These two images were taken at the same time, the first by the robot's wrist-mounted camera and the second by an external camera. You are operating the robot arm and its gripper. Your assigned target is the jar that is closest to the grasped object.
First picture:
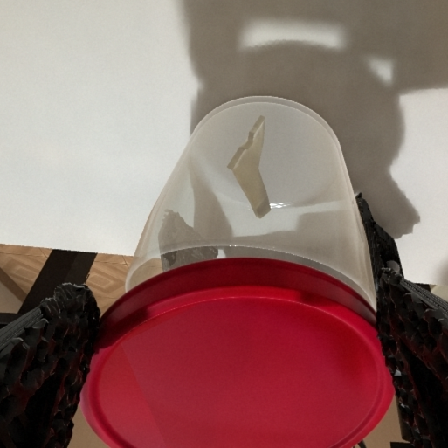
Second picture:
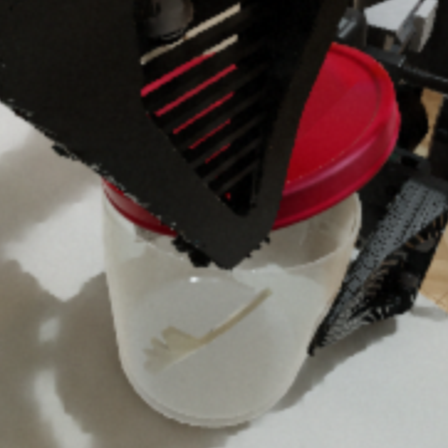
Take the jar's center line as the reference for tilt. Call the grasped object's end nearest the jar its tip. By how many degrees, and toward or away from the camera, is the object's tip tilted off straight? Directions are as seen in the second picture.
8.9 degrees, away from the camera.
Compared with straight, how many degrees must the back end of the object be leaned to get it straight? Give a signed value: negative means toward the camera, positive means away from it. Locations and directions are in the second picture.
+8.9°
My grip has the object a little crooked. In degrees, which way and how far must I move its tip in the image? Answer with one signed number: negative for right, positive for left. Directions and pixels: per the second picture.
20.0°
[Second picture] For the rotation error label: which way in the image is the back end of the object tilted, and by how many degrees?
Left, 20.0°
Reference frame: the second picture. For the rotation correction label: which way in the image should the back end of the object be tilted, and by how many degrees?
Right, 20.0°
